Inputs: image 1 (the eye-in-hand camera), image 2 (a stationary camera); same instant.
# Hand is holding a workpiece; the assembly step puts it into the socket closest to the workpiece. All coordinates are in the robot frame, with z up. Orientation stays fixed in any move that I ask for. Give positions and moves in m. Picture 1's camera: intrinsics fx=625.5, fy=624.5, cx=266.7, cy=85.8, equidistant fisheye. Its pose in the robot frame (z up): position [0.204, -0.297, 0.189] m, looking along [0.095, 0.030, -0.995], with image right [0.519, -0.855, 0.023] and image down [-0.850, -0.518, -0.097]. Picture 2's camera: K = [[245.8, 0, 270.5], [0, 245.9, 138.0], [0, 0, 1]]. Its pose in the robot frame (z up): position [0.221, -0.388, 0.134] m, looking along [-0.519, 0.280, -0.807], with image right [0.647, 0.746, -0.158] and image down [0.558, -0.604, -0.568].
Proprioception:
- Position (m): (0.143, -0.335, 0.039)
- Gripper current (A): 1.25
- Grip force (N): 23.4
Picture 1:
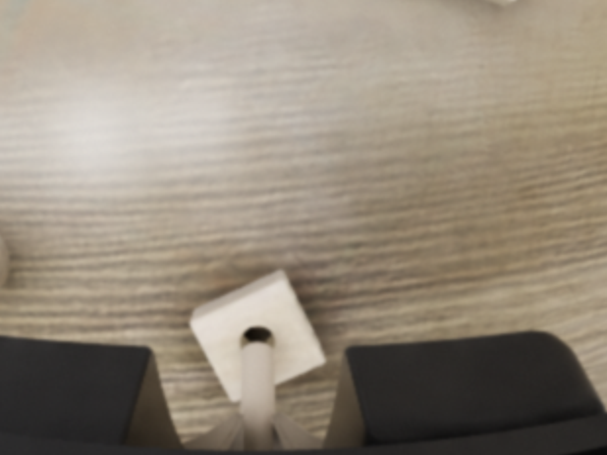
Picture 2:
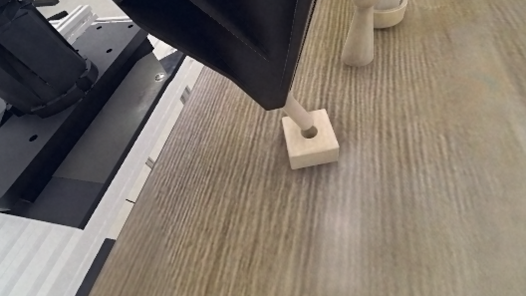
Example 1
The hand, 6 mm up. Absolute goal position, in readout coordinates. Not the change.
(0.143, -0.335, 0.045)
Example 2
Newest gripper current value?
1.25 A
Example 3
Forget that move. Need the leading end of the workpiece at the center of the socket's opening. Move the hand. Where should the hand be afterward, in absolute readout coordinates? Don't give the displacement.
(0.143, -0.335, 0.033)
